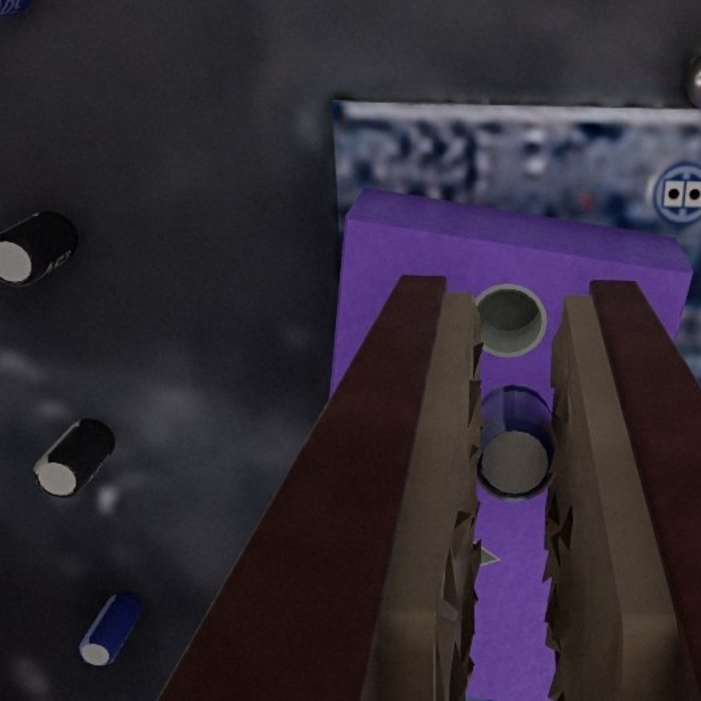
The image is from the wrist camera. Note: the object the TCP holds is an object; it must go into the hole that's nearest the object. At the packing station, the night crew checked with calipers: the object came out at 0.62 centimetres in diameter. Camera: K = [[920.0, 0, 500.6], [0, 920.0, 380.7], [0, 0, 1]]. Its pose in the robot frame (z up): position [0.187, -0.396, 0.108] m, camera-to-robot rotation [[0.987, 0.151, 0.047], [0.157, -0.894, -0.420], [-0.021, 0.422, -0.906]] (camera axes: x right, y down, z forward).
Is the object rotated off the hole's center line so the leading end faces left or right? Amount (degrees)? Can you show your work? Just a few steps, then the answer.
Leading end at (513,419)
10 mm back along its center line: (514,458)
If it were straight, that would be at (512,483)
The difference has a component of 1.8 px right
At about 14.01 px/mm, that's 1.8 / 14.01 = 0.1 mm
Its tail end leans asin(0.1 / 10) = 1° that way, so its leading end points left
=> left, 1 degree

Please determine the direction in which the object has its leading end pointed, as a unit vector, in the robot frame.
[0.01, -0.20, -0.98]

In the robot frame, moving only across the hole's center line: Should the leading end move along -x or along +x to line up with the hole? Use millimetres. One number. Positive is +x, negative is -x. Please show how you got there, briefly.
Move right ≈ -0.8 mm, along [0.99, 0.13, 0.00]
Move to the far side ≈ 1.7 mm, along [0.13, -0.99, 0.00]
x: -0.8 × 0.99 + 1.7 × 0.13 = -0.6 mm
=> -0.6

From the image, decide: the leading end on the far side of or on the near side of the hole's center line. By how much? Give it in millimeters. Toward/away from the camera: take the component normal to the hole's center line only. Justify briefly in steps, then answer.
Leading end at (513,419), hole at (507,321)
Gap along the axis ≈ 26.4 mm
Pushed straight in, it lands at (515,306)
Its miss has a component of 14.7 px to the near side
Scale that way ≈ 8.68 px/mm
Offset = 14.7 / 8.68 = 1.7 mm
=> near side, 1.7 mm

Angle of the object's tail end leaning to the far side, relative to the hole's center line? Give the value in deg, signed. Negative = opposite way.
-11

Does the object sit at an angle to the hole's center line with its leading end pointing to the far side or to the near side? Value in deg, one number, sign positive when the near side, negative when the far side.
-11
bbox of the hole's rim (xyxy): [473, 288, 541, 352]
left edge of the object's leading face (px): (474,418)
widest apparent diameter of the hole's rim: 69 px
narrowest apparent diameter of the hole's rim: 64 px
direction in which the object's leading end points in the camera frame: [0.00, -0.24, 0.97]
